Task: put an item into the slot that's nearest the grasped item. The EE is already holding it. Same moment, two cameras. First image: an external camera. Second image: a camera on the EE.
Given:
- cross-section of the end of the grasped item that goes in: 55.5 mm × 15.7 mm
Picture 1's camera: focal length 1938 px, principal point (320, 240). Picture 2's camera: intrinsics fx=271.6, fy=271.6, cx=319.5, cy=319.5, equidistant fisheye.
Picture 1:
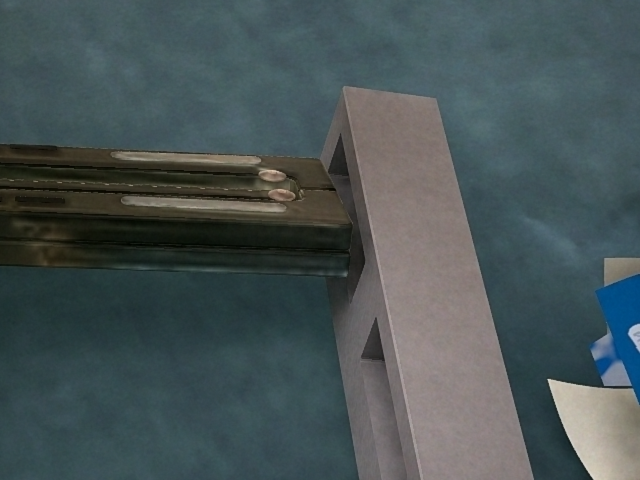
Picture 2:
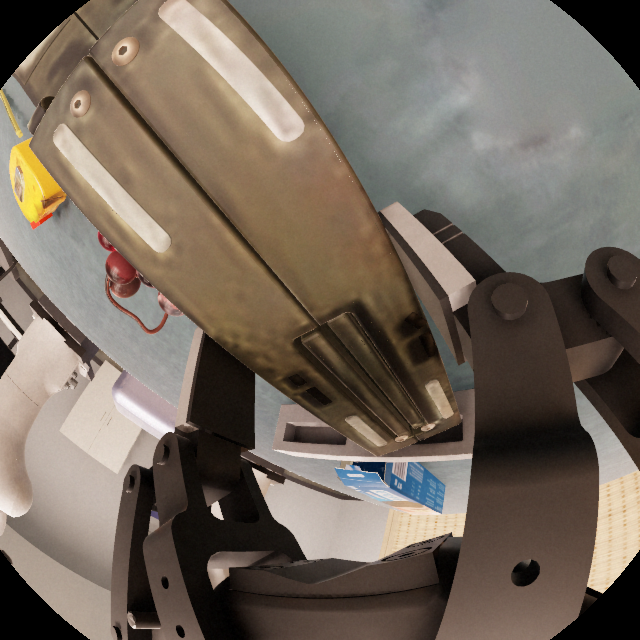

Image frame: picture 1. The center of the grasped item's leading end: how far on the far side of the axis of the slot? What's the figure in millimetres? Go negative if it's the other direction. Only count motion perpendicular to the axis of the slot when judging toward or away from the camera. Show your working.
Picture 1: leading end at (334, 215), slot at (345, 216)
Picture 2: leading end at (415, 430), slot at (417, 431)
Let g be the gap along the axis, d the offset away from picture 1's camera, and s the offset downward in picture 1
s ≈ 0.2 mm
In picture 1 it looks 3.0 mm out along the axis: 0.97 g + 0.26 d = 3.0
In picture 2 it looks 0.2 mm across the axis (down is positive): -0.99 d - 0.15 s = 0.2
Solving: g = 3.2 mm, d = -0.2 mm
Final answer: -0.2

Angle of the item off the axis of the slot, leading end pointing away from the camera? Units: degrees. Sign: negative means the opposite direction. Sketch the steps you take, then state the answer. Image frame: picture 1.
If it were straight, the item would be seen about 75° from end-on
It's seen about 79° from end-on
Its back end leans 79 - 75 = 4° away from the camera, so its leading end points towards the camera
Final answer: -4

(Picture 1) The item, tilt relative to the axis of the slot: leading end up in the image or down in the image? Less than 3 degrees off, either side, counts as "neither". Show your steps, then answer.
Leading end at (334, 215)
50 mm back along its center line: (159, 208)
If it were straight, that would be at (161, 195)
The difference has a component of 13.5 px down in the image
At about 3.59 px/mm, that's 13.5 / 3.59 = 3.8 mm
Its back end leans asin(3.8 / 50) = 4° that way, so its leading end points up in the image
Final answer: up

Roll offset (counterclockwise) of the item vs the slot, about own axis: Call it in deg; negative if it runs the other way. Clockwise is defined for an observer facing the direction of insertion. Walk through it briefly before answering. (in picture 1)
Across its leading end, its midline runs from (331, 241) to (337, 189)
Matched to the slot, that would run from (330, 236) to (339, 194)
So it's rolled about 20° counterclockwise
Final answer: +20

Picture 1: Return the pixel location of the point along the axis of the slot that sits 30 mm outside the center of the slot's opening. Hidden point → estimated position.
(242, 204)

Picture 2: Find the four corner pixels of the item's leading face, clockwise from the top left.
(372, 435), (453, 401), (462, 422), (377, 457)

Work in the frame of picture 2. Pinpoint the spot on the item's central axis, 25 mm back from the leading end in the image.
(404, 416)

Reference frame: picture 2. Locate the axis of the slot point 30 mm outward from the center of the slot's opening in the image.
(404, 420)

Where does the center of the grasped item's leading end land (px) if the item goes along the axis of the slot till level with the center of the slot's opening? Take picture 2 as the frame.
(417, 431)

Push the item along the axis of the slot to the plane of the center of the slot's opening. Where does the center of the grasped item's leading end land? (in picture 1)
(345, 216)

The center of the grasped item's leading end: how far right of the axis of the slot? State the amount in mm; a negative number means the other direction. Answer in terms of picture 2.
-0.3
